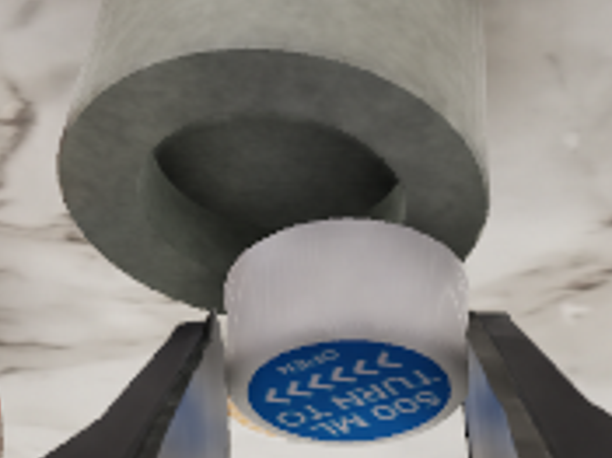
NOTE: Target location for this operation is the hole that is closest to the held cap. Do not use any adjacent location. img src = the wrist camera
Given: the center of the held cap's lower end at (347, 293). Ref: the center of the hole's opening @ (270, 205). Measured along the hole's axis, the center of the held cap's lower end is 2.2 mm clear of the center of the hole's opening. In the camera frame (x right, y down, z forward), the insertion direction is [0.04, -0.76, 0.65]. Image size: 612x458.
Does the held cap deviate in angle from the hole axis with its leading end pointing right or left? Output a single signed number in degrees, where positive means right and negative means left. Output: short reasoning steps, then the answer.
Leading end at (347, 293)
10 mm back along its center line: (348, 359)
If it were straight, that would be at (342, 360)
The difference has a component of 5.6 px right
At about 8.16 px/mm, that's 5.6 / 8.16 = 0.7 mm
Its rear end leans asin(0.7 / 10) = 4° that way, so its leading end points left
=> -4
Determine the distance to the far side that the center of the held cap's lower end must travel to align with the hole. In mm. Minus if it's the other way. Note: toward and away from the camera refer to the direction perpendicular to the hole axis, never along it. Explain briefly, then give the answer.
Leading end at (347, 293), hole at (270, 205)
Gap along the axis ≈ 2.2 mm
Pushed straight in, it lands at (347, 279)
Its miss has a component of 66.1 px to the far side
Scale that way ≈ 4.85 px/mm
Offset = 66.1 / 4.85 = 13.6 mm
=> -13.6
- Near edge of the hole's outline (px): (274, 113)
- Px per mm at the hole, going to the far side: 5.2
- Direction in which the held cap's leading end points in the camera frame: [-0.03, -0.76, 0.65]
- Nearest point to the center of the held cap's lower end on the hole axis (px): (268, 220)
